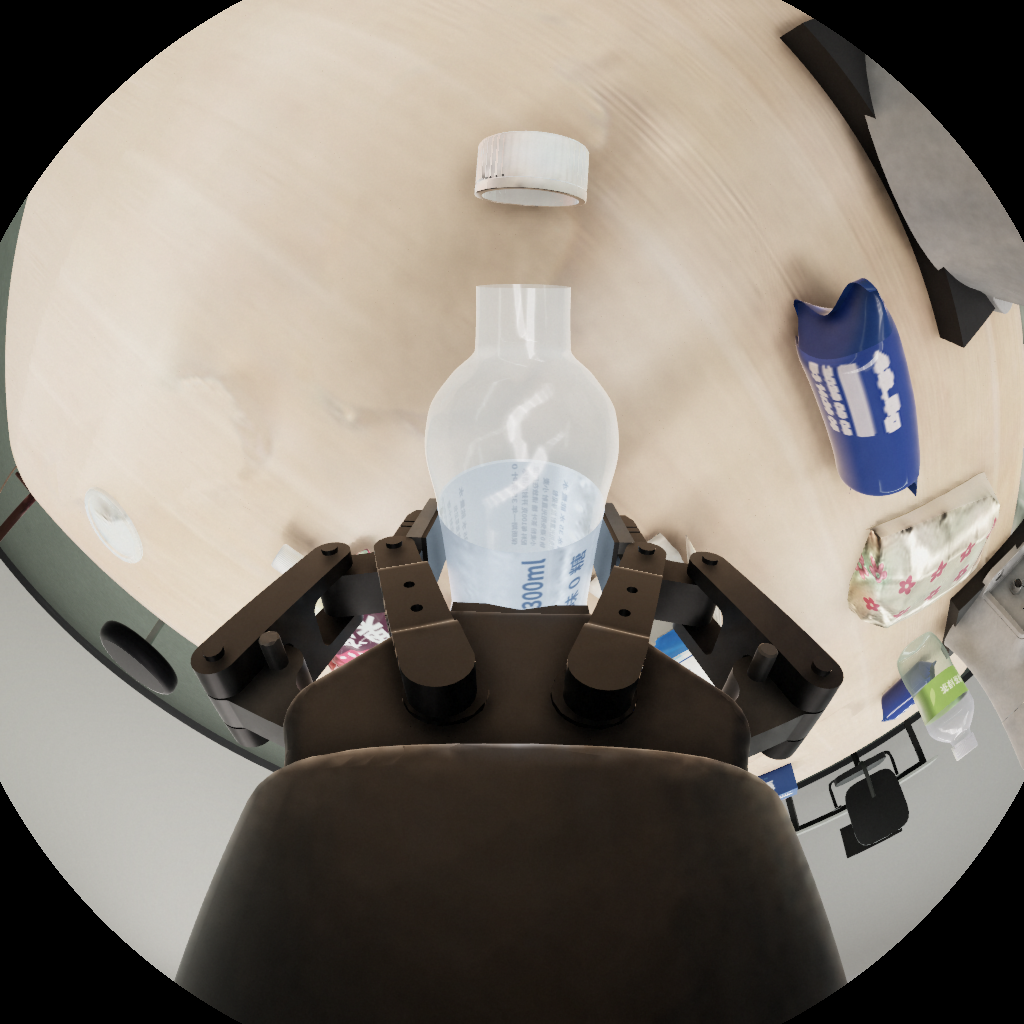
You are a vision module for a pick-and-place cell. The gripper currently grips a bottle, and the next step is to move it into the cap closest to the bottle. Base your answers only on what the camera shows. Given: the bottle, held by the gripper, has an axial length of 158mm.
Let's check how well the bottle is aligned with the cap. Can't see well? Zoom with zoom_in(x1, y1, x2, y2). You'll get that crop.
zoom_in(390, 140, 860, 610)
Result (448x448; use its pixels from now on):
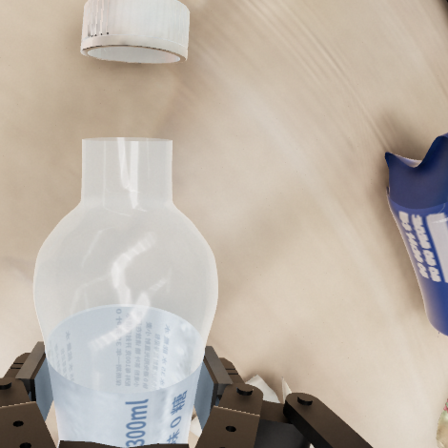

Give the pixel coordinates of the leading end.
(127, 138)

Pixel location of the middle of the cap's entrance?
(133, 55)

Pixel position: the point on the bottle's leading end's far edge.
(127, 137)

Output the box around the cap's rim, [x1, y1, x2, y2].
[87, 46, 180, 62]

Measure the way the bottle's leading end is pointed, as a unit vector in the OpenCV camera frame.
[0.00, -0.82, -0.57]

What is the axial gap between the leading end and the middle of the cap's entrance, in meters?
0.0269 m

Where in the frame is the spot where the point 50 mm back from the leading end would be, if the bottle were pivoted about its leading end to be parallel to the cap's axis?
(116, 293)

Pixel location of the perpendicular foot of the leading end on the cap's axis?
(128, 137)

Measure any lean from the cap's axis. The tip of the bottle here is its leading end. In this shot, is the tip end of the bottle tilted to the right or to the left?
It's tilted to the left.

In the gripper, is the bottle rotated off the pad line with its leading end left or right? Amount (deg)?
left, 1 degree

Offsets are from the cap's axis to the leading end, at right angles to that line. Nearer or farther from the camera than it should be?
nearer

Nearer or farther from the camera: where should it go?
farther

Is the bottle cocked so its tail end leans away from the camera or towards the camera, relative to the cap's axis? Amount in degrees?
0 degrees

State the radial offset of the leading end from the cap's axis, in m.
0.0089 m
